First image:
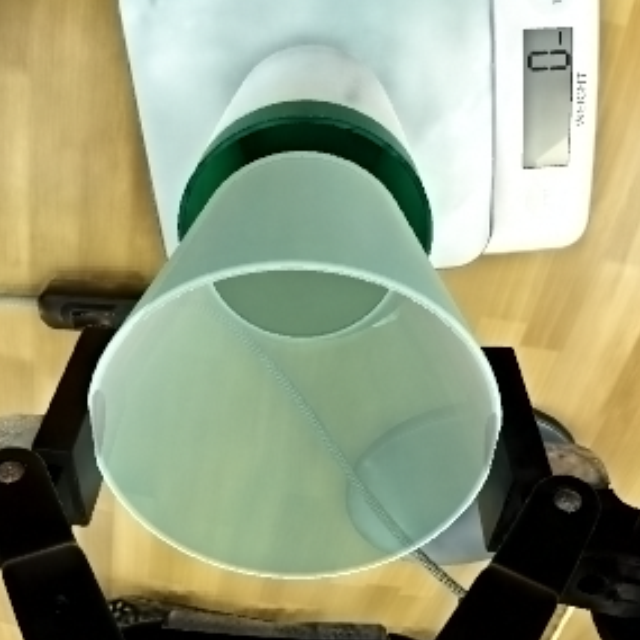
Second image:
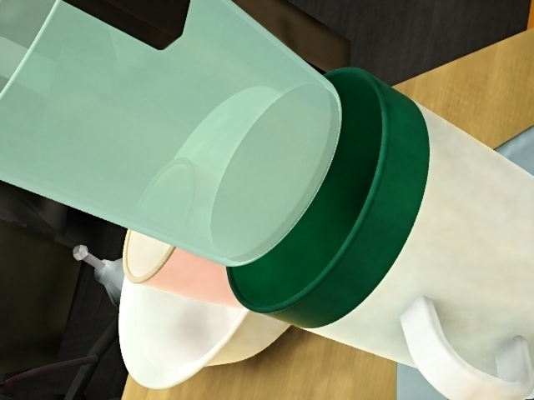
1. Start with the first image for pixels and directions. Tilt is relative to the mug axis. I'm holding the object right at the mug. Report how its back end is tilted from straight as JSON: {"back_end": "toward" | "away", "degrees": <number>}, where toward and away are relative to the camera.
{"back_end": "toward", "degrees": 4}
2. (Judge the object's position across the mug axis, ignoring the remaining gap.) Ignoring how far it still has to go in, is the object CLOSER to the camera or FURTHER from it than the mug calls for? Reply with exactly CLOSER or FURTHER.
CLOSER
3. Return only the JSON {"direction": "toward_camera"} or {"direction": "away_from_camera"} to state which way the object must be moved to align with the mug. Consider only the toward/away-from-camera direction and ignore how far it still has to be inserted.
{"direction": "away_from_camera"}
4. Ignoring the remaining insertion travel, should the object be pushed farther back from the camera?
Yes.
